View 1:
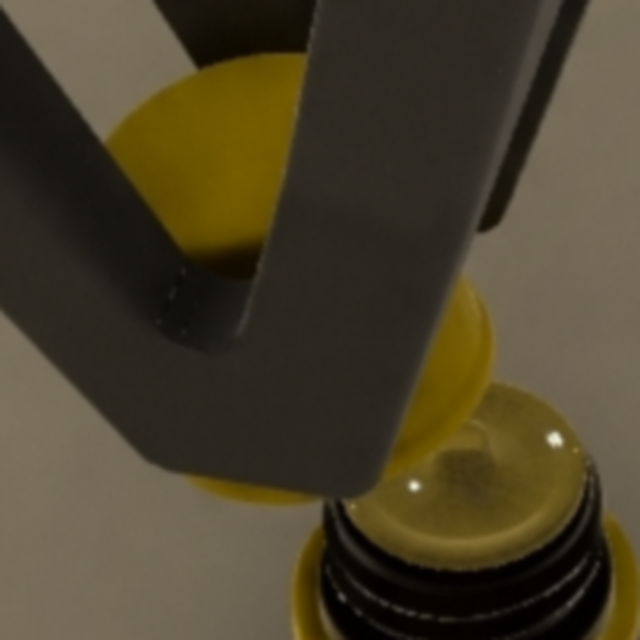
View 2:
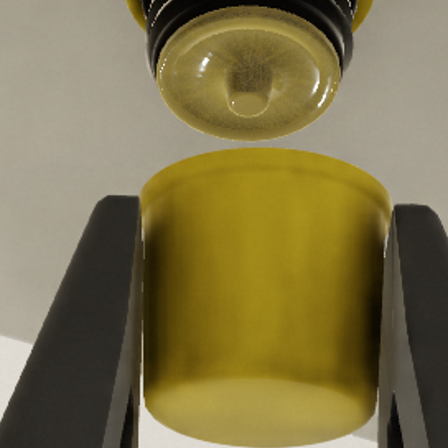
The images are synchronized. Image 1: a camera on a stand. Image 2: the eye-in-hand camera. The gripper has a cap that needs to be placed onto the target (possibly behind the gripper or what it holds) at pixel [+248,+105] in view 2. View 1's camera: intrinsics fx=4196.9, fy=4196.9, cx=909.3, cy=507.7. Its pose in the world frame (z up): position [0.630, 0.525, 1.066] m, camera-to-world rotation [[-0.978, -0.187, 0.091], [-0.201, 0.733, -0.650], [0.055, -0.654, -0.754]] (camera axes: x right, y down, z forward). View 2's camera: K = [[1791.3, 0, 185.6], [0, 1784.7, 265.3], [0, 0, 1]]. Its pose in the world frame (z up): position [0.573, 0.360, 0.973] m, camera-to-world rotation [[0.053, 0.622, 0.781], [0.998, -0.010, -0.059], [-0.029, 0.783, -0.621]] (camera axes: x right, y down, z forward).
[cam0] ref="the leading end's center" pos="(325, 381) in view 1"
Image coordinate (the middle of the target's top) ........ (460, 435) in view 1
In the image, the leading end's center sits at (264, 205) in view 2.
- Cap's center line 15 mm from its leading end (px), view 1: (256, 200)
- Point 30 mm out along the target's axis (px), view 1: (447, 87)
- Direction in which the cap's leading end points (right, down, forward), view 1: [0.18, 0.70, 0.69]
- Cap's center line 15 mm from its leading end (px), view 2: (260, 368)
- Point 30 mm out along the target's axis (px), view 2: (245, 401)
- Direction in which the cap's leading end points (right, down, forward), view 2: [0.04, -0.91, 0.41]
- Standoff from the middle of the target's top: 4 mm
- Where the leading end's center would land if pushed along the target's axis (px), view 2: (264, 170)
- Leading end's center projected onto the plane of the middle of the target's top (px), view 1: (328, 426)
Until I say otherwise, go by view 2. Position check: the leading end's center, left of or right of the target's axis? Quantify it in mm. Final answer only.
Right, 1 mm
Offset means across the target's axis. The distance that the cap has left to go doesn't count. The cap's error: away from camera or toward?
Away from the camera.
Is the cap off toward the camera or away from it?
away
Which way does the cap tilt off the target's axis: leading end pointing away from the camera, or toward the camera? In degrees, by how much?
Toward, 14°
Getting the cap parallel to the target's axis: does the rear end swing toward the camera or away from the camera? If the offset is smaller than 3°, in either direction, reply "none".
Toward
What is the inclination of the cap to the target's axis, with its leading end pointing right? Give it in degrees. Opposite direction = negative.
1
